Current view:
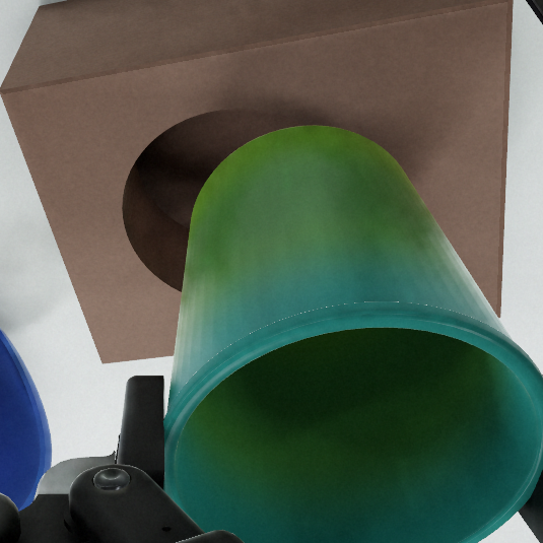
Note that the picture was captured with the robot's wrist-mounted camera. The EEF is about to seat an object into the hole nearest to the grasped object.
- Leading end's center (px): [300, 224]
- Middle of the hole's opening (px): [236, 215]
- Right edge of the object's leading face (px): [410, 215]
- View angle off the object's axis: 33 degrees
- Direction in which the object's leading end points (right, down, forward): [-0.01, -0.65, 0.76]
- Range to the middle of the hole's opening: 22.1 cm
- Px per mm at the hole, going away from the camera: 3.3
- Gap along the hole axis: 12.5 mm

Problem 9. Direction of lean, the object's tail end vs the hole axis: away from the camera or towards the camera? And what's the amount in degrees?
2 degrees towards

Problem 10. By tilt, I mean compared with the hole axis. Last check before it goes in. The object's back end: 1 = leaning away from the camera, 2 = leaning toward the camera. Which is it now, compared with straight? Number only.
2

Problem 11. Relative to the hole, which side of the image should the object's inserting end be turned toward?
Right

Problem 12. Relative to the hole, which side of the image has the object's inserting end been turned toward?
Left

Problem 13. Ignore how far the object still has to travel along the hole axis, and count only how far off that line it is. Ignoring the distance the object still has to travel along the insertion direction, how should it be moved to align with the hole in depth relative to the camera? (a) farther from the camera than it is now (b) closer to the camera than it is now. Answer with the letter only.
a
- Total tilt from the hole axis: 5 degrees
